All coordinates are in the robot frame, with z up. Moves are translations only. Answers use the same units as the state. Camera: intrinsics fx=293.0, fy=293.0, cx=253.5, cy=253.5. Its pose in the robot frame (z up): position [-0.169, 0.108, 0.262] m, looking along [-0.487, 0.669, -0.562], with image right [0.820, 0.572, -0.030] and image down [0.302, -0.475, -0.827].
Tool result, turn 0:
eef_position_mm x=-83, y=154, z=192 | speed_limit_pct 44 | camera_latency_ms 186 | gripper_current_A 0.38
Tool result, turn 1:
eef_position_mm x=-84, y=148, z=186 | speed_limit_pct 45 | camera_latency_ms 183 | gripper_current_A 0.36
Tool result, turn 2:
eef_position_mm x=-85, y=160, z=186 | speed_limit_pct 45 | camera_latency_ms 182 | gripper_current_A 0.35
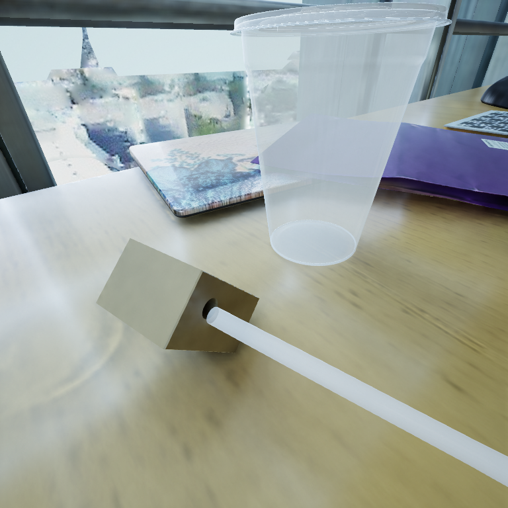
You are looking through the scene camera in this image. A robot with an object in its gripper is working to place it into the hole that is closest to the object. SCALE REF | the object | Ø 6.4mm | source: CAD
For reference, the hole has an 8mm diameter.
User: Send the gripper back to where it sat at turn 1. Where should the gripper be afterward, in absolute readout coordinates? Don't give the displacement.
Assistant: x=-84, y=148, z=186
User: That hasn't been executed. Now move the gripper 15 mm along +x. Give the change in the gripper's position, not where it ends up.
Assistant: x=15, y=0, z=0
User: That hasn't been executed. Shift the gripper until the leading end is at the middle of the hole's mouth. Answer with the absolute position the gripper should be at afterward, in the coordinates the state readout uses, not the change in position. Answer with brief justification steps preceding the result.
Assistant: Now at x=-85, y=160, z=186
Move by x=-1, y=0, z=3
x: -85 - 1 = -86
y: 160 + 0 = 160
z: 186 + 3 = 189
Final answer: x=-86, y=160, z=189
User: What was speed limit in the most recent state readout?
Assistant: 45%
